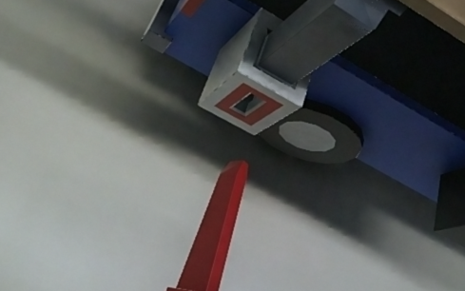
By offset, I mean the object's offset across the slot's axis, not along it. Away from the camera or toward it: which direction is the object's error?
Toward the camera.
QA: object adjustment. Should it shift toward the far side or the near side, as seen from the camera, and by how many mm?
Far side, 3 mm
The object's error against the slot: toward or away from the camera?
Toward
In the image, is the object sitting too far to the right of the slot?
Yes
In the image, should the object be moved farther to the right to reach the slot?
No
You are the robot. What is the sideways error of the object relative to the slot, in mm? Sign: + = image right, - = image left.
+3 mm
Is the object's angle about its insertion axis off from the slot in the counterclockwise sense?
No.
